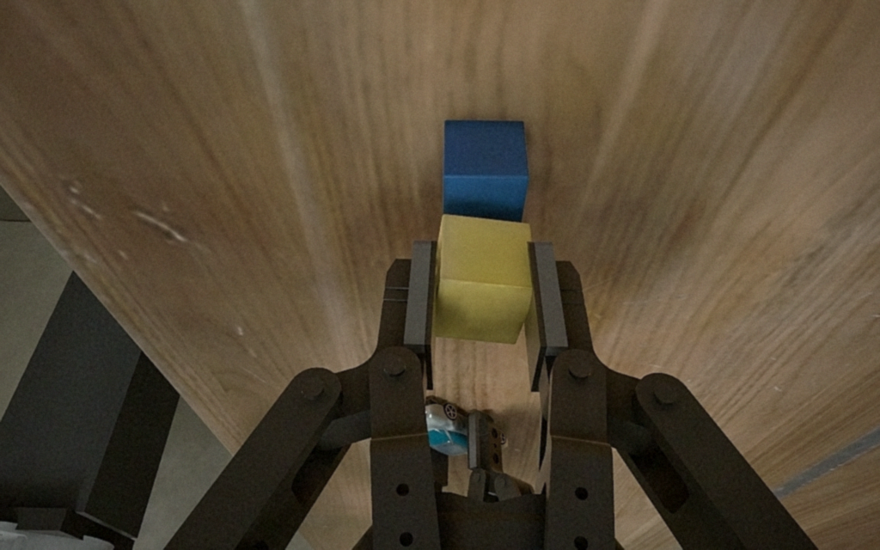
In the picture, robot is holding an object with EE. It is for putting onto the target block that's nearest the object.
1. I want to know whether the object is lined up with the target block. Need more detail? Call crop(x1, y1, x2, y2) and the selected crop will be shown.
crop(350, 110, 600, 360)
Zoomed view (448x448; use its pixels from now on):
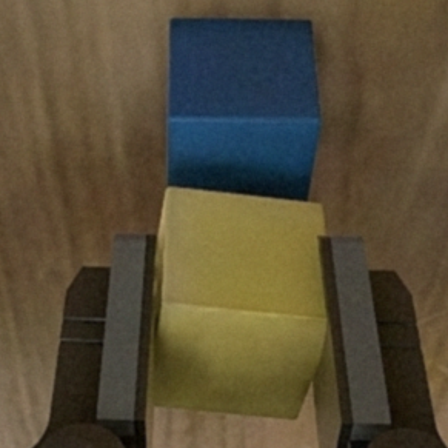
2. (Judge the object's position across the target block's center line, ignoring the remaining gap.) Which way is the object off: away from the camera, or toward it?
away
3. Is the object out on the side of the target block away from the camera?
Yes
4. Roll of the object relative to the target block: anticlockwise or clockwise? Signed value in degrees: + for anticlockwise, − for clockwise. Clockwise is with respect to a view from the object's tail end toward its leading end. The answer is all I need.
-7
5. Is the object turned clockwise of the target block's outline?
Yes.
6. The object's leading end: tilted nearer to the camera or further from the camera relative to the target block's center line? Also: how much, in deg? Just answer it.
6° further
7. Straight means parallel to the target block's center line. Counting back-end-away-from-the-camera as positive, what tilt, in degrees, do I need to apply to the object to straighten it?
6 degrees
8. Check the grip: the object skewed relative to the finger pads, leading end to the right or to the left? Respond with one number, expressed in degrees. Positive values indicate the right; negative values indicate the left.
0
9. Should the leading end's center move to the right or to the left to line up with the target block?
right
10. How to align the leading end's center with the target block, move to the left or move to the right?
right
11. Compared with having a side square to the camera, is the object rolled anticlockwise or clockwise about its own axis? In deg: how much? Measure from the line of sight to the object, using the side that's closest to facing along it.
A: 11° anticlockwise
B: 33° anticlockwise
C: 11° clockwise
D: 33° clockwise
C
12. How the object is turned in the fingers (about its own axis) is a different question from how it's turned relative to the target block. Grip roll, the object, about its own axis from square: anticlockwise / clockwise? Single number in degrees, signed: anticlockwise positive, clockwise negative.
-8
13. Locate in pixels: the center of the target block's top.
(239, 171)
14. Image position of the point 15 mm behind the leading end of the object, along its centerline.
(232, 314)
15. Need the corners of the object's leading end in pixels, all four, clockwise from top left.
(166, 184), (323, 201), (289, 304), (148, 289)
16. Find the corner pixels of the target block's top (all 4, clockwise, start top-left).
(166, 117), (323, 120), (305, 220), (165, 217)
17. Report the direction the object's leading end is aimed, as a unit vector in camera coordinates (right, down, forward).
[0.03, -0.75, 0.66]
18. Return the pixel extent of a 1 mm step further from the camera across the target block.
3.9
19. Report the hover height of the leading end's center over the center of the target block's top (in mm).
11
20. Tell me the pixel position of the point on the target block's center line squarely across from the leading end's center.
(241, 222)
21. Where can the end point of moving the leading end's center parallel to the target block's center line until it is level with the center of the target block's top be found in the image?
(230, 198)
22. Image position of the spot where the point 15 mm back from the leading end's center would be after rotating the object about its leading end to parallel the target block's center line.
(233, 320)
